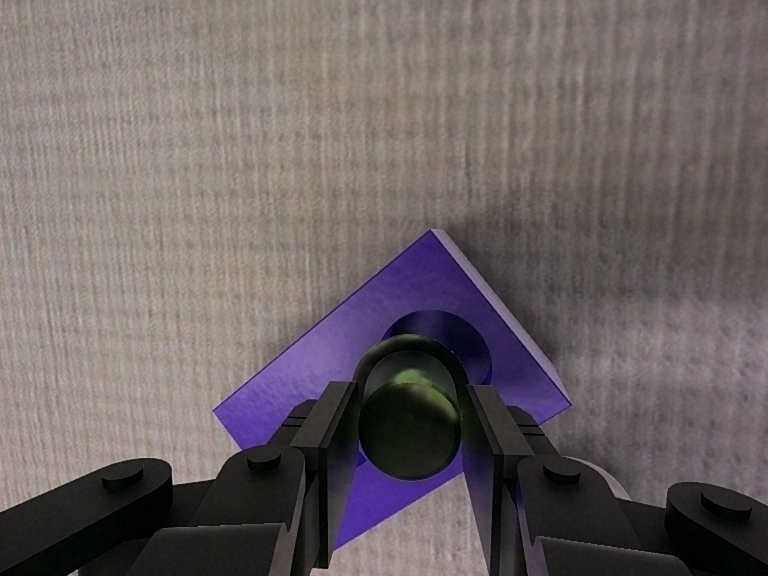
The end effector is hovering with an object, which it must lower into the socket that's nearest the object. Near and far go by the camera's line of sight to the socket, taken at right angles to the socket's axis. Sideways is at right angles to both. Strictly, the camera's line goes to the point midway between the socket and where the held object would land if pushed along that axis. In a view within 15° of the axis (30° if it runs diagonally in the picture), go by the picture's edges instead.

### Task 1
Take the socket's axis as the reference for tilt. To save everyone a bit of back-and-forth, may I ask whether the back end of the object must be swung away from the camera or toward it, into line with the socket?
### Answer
Away
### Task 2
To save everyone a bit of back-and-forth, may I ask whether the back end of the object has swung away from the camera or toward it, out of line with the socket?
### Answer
Toward
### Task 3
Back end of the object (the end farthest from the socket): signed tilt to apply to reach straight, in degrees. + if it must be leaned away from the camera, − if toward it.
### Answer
7°
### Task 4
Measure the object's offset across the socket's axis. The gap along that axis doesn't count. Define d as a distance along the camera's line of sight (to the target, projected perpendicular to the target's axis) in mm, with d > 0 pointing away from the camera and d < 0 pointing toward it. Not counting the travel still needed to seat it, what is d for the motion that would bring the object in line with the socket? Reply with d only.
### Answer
-5.3
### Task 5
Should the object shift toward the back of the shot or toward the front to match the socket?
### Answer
Toward the front
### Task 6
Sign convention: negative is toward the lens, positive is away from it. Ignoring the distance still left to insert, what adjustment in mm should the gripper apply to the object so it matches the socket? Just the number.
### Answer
-5.3
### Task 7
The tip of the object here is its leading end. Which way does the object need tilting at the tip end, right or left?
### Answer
Right
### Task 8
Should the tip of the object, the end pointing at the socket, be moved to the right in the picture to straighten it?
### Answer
Yes
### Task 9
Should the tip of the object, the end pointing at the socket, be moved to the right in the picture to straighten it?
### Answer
Yes
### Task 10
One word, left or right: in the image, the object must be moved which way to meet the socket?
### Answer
right
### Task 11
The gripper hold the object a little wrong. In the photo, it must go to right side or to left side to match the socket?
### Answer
Right side
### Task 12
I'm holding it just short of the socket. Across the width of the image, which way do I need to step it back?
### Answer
To the right.
